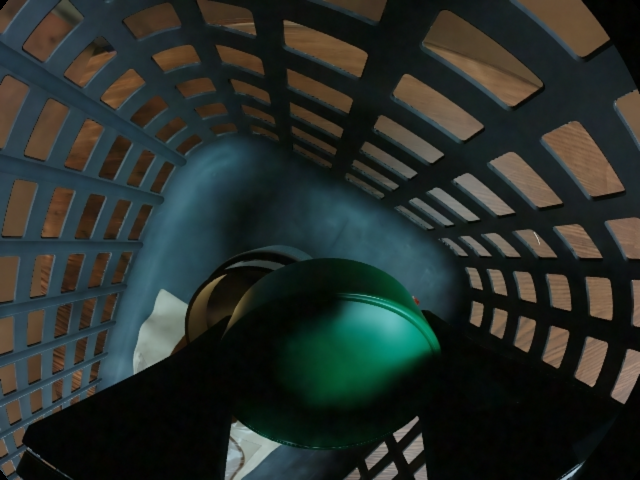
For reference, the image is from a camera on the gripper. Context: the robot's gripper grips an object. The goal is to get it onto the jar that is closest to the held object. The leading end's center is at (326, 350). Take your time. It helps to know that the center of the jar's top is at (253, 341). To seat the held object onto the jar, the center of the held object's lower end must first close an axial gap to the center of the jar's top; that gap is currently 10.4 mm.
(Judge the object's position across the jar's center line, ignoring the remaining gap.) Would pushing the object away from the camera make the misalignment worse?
No
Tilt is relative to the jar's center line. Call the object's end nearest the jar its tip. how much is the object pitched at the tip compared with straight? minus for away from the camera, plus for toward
+13°
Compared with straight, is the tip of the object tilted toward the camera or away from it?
The tip is tilted 13° toward the camera.
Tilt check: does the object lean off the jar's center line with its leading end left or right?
left
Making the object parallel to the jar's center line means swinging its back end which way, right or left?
left
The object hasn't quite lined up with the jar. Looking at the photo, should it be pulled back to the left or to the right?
It should be pulled back to the left.
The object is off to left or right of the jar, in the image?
Right
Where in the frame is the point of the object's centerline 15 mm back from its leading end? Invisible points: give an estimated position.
(328, 381)
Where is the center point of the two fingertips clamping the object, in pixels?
(325, 331)
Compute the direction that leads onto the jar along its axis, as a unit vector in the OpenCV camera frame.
[-0.01, -0.04, 1.00]
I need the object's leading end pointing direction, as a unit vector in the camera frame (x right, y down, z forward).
[-0.01, -0.27, 0.96]
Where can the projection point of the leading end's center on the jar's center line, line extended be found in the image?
(247, 352)
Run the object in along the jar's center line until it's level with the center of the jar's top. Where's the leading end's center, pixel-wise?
(325, 338)
